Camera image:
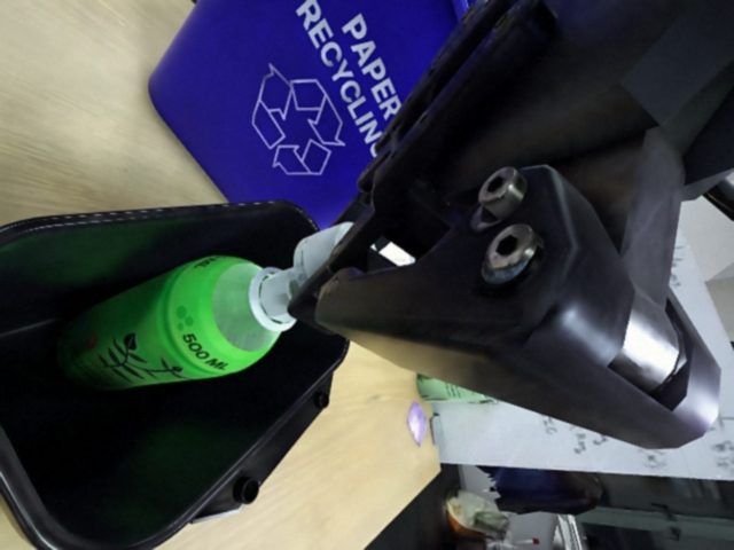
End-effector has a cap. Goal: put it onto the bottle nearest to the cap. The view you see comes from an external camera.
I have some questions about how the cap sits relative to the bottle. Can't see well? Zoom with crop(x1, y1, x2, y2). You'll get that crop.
crop(220, 190, 360, 330)
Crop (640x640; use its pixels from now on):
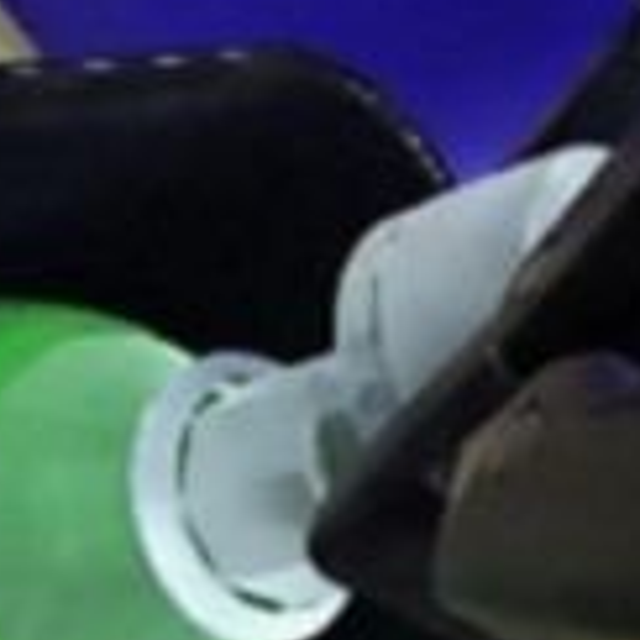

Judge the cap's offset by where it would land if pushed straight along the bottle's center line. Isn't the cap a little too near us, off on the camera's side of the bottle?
Yes

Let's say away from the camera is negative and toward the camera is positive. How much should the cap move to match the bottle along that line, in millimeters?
-9.2 mm
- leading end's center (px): (454, 374)
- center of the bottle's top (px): (389, 459)
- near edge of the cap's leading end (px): (342, 404)
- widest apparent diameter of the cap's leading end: 333 px
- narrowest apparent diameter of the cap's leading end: 208 px
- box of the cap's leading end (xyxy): [332, 216, 557, 538]
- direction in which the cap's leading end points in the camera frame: [-0.83, 0.24, 0.51]
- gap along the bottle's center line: 18.1 mm
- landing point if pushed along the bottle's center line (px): (310, 420)
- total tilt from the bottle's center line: 1°
